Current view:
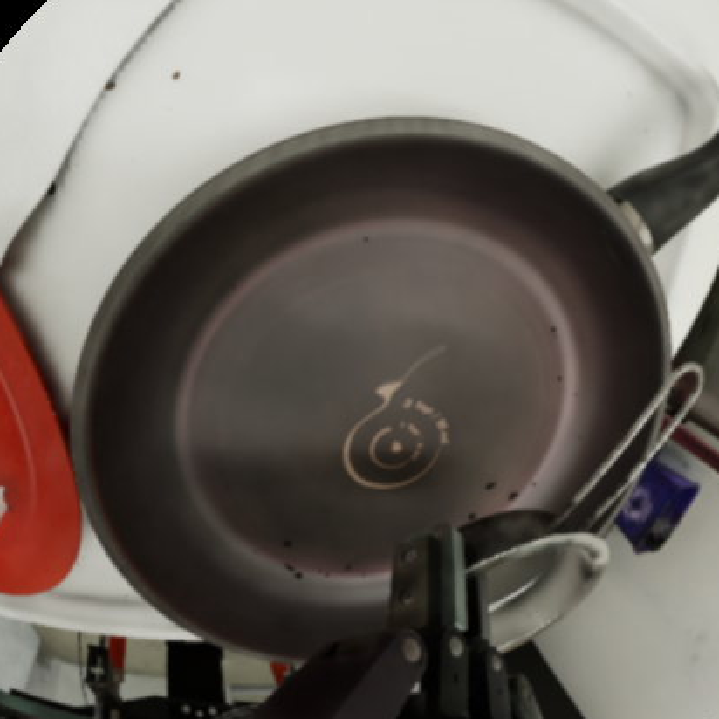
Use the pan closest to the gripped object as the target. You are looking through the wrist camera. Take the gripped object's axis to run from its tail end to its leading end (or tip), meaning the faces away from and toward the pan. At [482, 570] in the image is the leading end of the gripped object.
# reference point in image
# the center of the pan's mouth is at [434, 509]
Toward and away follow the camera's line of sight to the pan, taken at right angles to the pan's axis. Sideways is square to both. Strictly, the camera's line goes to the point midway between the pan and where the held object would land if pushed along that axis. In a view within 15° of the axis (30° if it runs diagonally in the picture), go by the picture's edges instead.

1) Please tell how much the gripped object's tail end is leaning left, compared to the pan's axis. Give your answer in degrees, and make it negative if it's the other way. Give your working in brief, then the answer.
Leading end at [482, 570]
20 mm back along its center line: [500, 606]
If it were straight, that would be at [503, 604]
The difference has a component of 3.5 px left
At about 2.37 px/mm, that's 3.5 / 2.37 = 1.5 mm
Its tail end leans asin(1.5 / 20) = 4° that way, so its leading end points right
So: 4

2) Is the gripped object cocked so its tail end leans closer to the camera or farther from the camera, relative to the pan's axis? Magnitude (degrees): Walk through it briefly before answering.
If it were straight, the gripped object would be seen about 60° from end-on
It's seen about 61° from end-on
Its tail end leans 61 - 60 = 1° farther from the camera, so its leading end points closer to the camera
So: Farther, 1°

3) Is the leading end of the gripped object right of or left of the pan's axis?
Right

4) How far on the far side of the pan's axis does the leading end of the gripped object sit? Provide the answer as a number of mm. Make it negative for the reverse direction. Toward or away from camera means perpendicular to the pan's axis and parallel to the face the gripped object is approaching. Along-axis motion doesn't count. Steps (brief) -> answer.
Leading end at [482, 570], pan at [434, 509]
Gap along the axis ≈ 27.7 mm
Pushed straight in, it lands at [457, 529]
Its miss has a component of 28.8 px farther from the camera
Scale that way ≈ 1.3 px/mm
Offset = 28.8 / 1.3 = 22.2 mm
So: 22.2

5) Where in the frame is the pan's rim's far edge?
[501, 616]

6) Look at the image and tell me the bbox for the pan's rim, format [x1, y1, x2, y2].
[86, 137, 665, 663]

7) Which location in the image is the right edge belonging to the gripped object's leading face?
[561, 528]

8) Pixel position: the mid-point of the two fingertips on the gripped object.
[443, 545]

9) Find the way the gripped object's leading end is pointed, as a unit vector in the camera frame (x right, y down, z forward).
[-0.31, -0.50, 0.81]

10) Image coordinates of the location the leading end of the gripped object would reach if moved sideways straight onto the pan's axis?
[459, 553]
